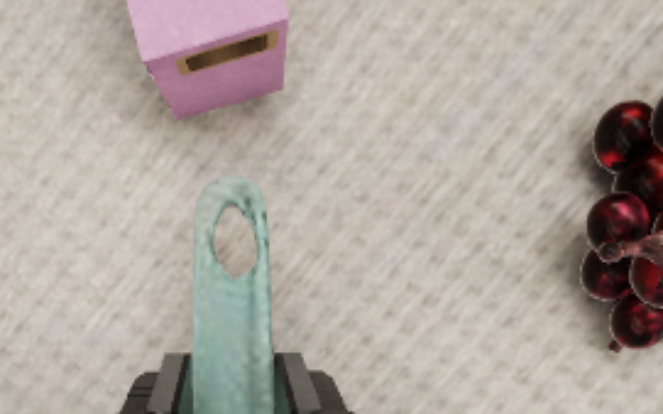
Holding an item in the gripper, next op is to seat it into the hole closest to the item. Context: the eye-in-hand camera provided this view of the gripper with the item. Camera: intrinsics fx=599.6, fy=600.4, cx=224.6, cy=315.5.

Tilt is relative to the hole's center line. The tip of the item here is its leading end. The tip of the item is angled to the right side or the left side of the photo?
It is angled to the right side.
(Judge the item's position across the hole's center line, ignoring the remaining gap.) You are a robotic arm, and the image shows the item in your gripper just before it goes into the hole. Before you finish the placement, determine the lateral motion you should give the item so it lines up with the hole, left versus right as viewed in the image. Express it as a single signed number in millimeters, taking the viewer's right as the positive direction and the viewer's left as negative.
+7 mm
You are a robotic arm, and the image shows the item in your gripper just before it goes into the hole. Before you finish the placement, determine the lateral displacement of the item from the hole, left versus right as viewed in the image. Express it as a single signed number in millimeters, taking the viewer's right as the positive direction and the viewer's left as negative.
-7 mm
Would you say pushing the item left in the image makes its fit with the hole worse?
Yes
